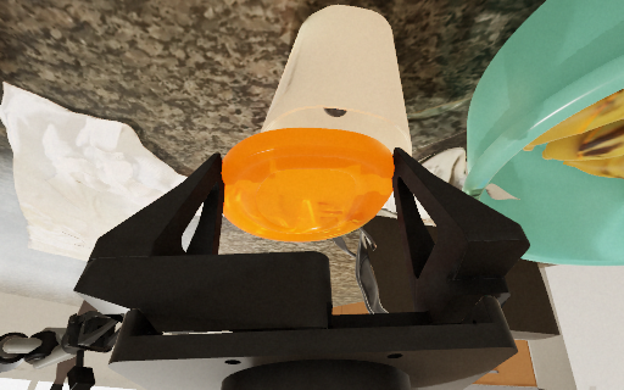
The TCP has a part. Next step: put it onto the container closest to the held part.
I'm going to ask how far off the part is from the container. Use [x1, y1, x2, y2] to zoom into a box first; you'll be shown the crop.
[90, 0, 460, 370]
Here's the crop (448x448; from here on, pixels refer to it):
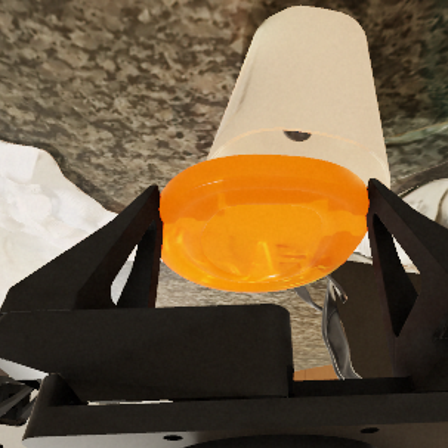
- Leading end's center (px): [257, 233]
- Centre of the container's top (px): [284, 214]
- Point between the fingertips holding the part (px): [263, 192]
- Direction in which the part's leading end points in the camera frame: [-0.03, -0.90, 0.44]
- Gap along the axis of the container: 10.6 mm
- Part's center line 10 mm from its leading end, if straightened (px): [254, 250]
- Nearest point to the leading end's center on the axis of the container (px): [282, 232]
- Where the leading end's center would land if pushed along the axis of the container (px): [259, 216]
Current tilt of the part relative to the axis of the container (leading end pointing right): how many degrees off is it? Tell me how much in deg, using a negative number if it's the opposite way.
-7
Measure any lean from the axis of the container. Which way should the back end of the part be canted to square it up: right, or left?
It should be canted left.
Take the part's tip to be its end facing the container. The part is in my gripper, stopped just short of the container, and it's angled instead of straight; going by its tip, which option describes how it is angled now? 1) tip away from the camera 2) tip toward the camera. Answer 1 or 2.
2
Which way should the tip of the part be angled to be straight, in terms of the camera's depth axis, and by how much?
Away from the camera, 4°
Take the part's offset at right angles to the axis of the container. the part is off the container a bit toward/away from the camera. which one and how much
away, 4.3 mm
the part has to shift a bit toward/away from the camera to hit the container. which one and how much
toward, 4.3 mm
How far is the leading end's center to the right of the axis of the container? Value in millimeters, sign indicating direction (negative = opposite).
-12.8
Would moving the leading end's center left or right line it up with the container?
Right
